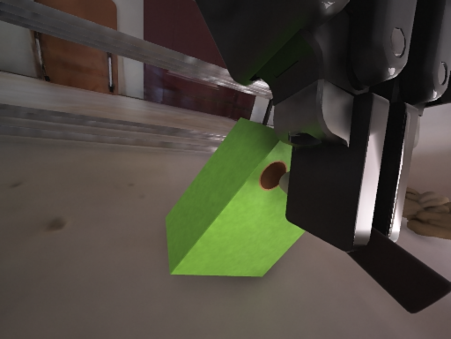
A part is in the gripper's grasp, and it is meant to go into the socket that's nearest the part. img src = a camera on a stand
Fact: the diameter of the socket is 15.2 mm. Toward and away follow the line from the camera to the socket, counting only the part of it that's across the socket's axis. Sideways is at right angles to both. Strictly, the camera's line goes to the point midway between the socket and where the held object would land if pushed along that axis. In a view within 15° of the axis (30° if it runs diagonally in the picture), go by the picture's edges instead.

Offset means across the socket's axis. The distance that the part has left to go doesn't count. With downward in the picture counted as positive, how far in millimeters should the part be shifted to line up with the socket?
+2.5 mm

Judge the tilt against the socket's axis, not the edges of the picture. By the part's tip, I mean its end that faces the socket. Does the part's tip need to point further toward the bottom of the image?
Yes

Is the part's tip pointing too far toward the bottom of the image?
No

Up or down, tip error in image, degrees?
Up 5°

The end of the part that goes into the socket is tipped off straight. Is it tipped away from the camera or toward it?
away

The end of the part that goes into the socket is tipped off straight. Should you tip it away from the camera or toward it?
toward
